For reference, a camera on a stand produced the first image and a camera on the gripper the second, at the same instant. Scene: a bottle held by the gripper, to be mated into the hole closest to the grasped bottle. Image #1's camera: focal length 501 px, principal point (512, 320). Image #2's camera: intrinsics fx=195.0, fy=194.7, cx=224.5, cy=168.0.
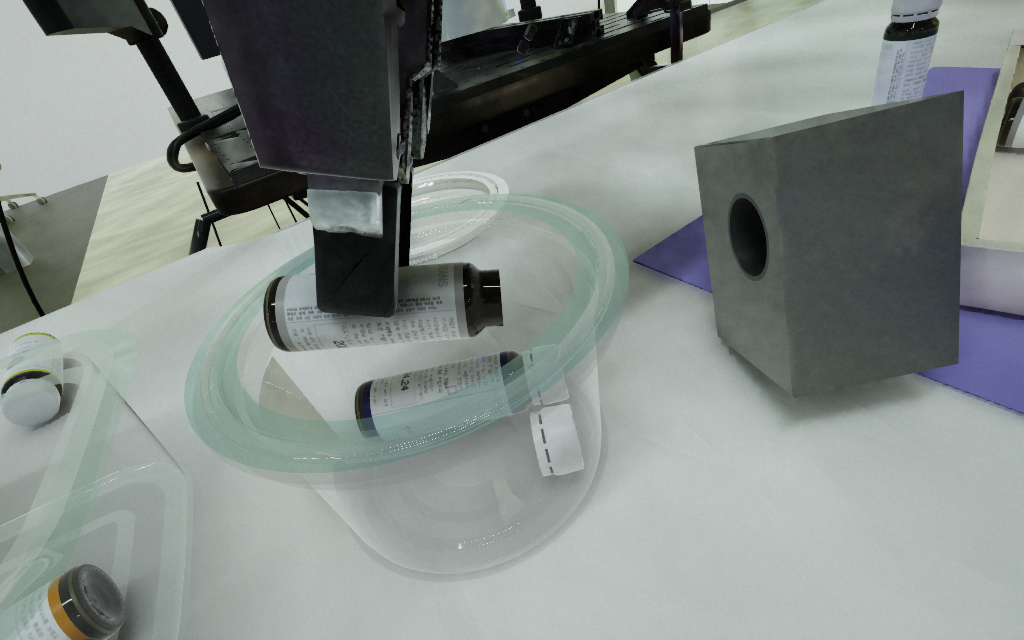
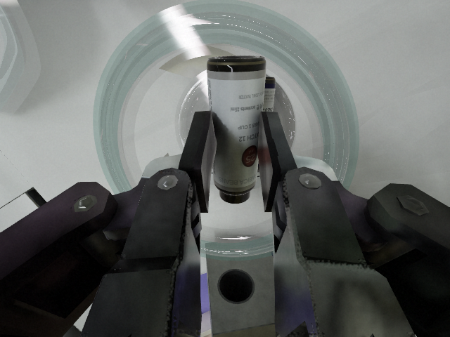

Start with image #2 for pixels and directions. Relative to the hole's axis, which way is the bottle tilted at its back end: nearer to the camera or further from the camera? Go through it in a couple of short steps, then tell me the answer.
If it were straight, the bottle would be seen about 60° from end-on
It's seen about 50° from end-on
Its back end leans 60 - 50 = 10° nearer to the camera, so its leading end points further from the camera
So: Nearer
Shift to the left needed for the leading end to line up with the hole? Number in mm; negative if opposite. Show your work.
Leading end at (234, 193), hole at (236, 284)
Gap along the axis ≈ 79.0 mm
Pushed straight in, it lands at (233, 284)
Its miss has a component of 2.9 px to the left
Scale that way ≈ 1.34 px/mm
Offset = 2.9 / 1.34 = 2.2 mm
So: -2.2
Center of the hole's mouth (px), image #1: (747, 237)
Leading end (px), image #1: (501, 297)
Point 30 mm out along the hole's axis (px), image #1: (651, 259)
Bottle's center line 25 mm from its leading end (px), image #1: (422, 303)
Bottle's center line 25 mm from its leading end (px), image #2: (235, 156)
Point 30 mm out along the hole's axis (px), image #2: (236, 255)
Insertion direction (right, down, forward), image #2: [0.00, 0.92, 0.39]
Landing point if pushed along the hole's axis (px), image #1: (750, 239)
